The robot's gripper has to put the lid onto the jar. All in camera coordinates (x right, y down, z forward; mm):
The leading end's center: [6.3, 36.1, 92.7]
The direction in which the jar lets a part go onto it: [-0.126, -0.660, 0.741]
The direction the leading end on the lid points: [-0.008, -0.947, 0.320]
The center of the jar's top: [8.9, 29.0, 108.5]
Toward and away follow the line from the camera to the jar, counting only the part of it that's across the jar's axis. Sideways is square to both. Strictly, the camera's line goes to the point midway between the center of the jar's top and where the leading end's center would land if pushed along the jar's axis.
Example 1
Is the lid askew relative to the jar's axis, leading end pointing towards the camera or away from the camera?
towards
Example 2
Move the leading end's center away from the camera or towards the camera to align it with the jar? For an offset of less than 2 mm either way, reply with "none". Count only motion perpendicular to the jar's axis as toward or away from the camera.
away
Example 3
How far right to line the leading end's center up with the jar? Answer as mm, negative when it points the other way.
3.8
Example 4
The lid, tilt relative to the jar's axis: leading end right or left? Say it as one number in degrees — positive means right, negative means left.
10
